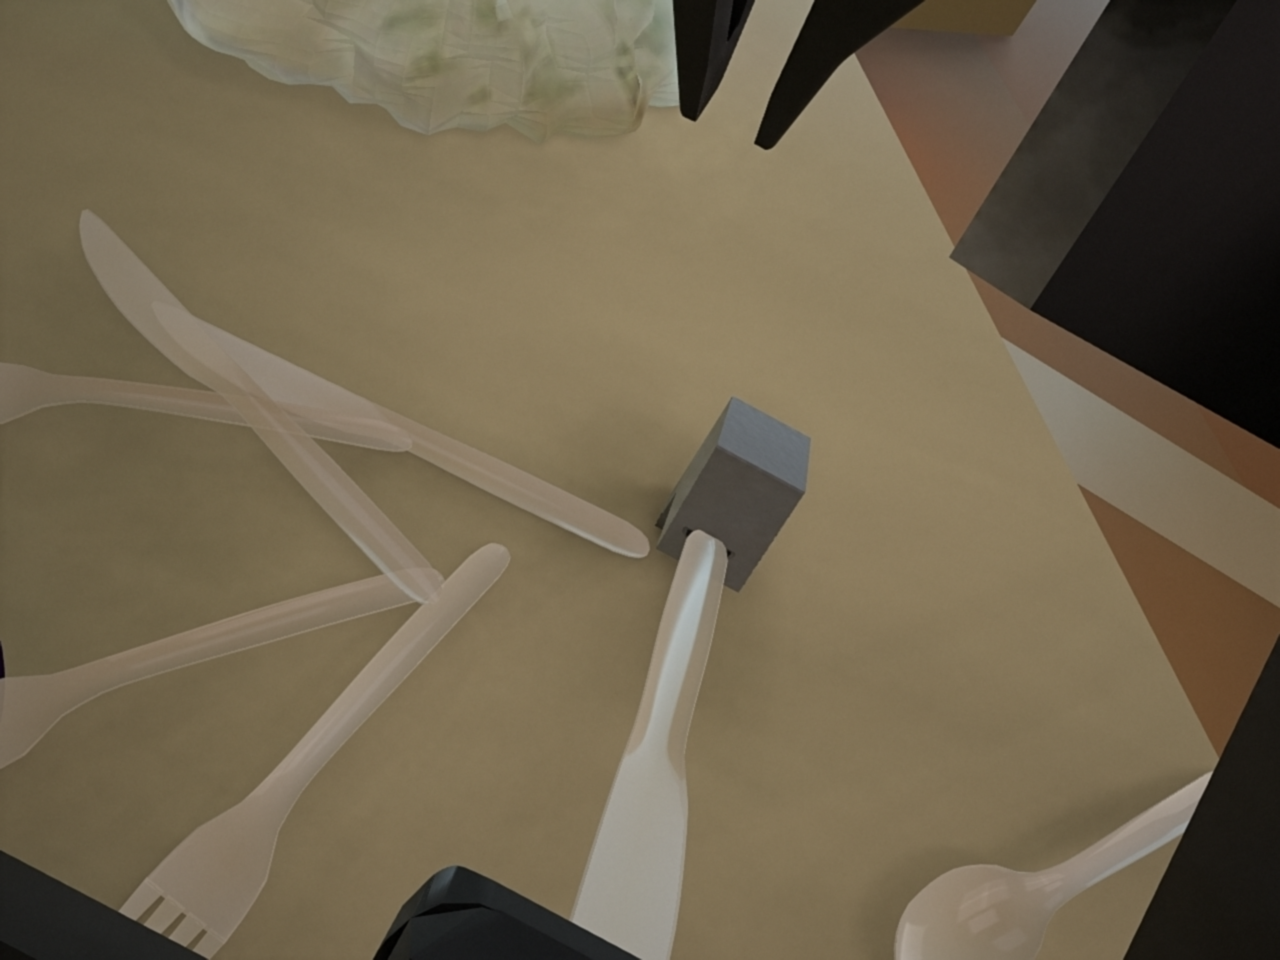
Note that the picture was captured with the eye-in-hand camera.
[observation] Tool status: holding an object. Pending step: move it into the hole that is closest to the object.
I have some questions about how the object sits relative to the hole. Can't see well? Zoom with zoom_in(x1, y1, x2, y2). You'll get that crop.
zoom_in(640, 500, 780, 640)
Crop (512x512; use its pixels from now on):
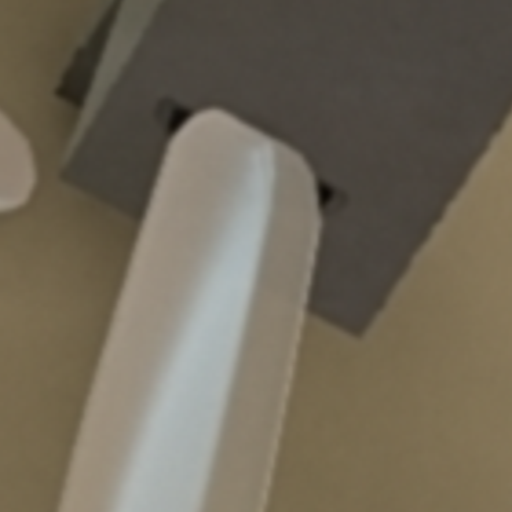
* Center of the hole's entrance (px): (243, 168)
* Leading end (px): (253, 131)
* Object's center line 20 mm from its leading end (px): (221, 263)
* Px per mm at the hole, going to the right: 14.0
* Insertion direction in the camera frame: [0.19, -0.42, 0.89]
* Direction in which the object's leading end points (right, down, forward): [0.17, -0.39, 0.91]

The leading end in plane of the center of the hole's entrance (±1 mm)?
Yes
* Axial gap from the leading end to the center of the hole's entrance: 0.6 mm
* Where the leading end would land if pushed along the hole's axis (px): (254, 127)
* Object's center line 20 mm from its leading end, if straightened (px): (214, 272)

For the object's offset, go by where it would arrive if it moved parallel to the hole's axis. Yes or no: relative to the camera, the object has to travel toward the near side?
No

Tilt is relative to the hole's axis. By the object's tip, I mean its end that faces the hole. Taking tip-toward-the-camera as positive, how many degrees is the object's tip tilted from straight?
-2 degrees

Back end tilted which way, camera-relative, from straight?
Toward the camera.
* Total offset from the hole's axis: 3.5 mm
